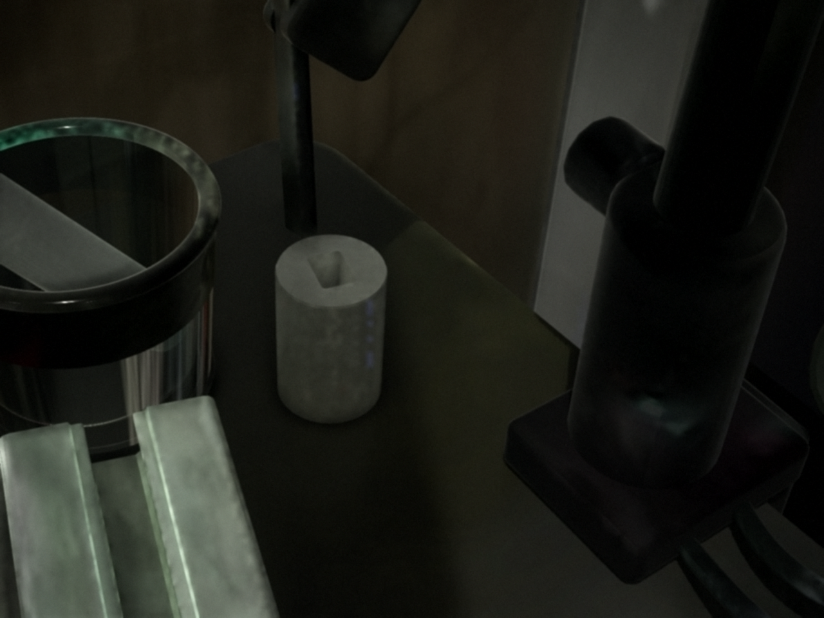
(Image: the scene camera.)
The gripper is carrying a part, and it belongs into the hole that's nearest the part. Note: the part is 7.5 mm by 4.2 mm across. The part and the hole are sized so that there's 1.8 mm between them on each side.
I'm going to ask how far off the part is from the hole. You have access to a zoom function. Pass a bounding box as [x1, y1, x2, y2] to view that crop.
[160, 70, 430, 340]
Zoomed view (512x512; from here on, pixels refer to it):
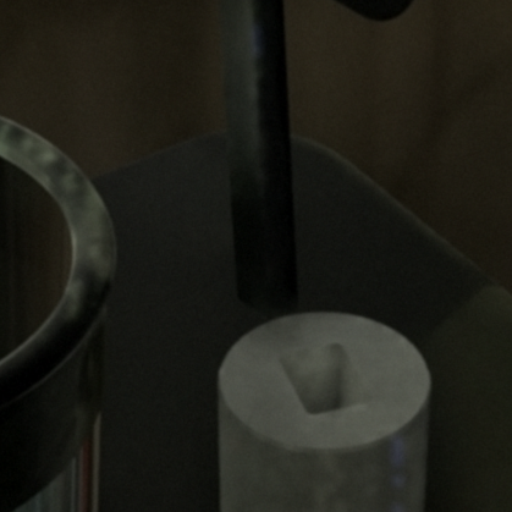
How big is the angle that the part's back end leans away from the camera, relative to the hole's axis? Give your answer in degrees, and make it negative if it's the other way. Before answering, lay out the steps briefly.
If it were straight, the part would be seen about 51° from end-on
It's seen about 64° from end-on
Its back end leans 64 - 51 = 13° further from the camera, so its leading end points nearer to the camera
Answer: 13
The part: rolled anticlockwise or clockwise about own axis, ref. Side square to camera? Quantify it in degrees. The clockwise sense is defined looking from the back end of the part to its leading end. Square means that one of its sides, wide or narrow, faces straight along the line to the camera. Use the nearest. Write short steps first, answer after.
Across its leading end, its midline runs from (252, 311) to (283, 302)
Square to the camera, that would run from (250, 307) to (286, 306)
So it's rolled about 30° anticlockwise
Answer: anticlockwise, 30 deg
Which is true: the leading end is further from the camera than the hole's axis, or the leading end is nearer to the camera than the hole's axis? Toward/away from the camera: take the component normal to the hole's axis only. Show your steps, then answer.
Leading end at (268, 307), hole at (324, 378)
Gap along the axis ≈ 7.2 mm
Pushed straight in, it lands at (268, 355)
Its miss has a component of 22.9 px further from the camera
Scale that way ≈ 5.57 px/mm
Offset = 22.9 / 5.57 = 4.1 mm
Answer: further
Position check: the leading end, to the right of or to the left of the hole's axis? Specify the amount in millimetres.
left, 6.6 mm
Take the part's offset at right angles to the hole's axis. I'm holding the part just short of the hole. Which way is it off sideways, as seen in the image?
Left.
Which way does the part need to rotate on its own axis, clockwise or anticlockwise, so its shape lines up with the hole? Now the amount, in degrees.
clockwise, 13 deg
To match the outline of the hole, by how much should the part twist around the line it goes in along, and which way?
Clockwise, 13°.
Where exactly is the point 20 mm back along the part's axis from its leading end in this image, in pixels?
(258, 145)
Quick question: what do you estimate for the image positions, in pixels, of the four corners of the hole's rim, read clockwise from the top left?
(276, 355), (340, 341), (373, 401), (308, 416)
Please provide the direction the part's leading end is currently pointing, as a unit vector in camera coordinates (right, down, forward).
[0.01, 0.87, 0.48]
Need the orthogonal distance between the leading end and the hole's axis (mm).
7.8 mm
